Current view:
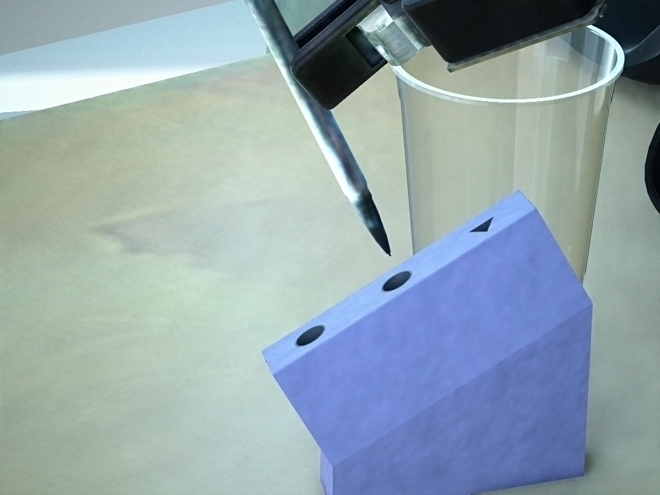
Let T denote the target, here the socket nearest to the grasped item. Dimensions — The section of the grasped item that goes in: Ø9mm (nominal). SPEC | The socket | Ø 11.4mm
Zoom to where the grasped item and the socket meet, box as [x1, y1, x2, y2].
[310, 190, 450, 330]
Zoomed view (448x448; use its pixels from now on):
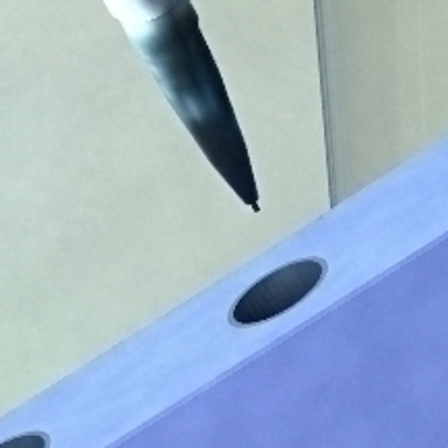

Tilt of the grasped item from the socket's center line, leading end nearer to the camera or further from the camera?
Further

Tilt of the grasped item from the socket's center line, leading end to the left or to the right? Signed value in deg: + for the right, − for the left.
-4

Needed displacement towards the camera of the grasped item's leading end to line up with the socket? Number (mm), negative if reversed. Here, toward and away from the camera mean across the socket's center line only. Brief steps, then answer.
Leading end at [257, 210], socket at [277, 292]
Gap along the axis ≈ 10.5 mm
Pushed straight in, it lands at [304, 287]
Its miss has a component of 10.3 px nearer to the camera
Scale that way ≈ 3.42 px/mm
Offset = 10.3 / 3.42 = 3.0 mm
Final answer: -3.0
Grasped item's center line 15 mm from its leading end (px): [203, 104]
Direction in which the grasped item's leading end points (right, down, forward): [0.40, 0.76, 0.52]
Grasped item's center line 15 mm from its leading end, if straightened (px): [188, 99]
